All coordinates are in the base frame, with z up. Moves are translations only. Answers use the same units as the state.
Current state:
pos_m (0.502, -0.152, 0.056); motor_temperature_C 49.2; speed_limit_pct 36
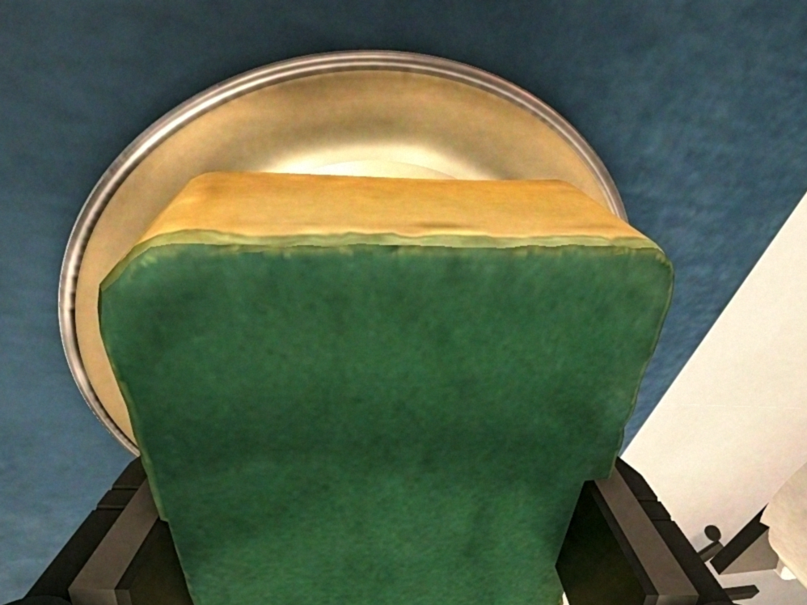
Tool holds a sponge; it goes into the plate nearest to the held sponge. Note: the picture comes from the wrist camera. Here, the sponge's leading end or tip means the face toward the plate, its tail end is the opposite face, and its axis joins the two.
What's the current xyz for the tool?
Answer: (0.502, -0.152, 0.056)
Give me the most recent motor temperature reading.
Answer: 49.2 C
